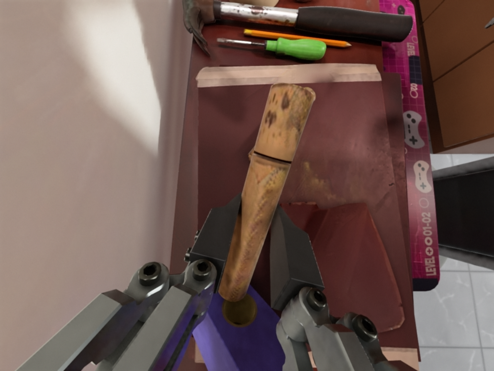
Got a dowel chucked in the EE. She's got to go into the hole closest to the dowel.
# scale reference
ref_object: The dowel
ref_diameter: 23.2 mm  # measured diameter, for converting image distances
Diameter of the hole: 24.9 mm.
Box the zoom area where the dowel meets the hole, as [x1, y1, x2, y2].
[120, 161, 330, 371]
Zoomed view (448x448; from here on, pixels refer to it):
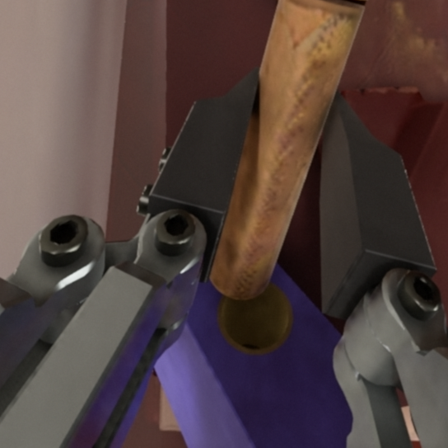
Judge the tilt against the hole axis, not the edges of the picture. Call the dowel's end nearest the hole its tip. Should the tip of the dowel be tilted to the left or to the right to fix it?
The tip should be tilted to the right.
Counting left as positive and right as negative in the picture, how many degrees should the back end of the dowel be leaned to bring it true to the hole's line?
8.4°
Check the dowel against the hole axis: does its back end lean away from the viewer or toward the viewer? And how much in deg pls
Toward, 0.8 deg
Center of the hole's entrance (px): (255, 312)
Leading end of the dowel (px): (238, 269)
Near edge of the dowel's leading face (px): (234, 300)
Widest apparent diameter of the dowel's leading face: 65 px
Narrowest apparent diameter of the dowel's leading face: 56 px
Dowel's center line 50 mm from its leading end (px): (274, 155)
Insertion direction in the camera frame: [-0.11, 0.95, 0.29]
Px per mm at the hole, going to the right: 2.7
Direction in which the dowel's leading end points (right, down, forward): [-0.26, 0.92, 0.30]
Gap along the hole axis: 18.0 mm
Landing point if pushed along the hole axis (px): (234, 306)
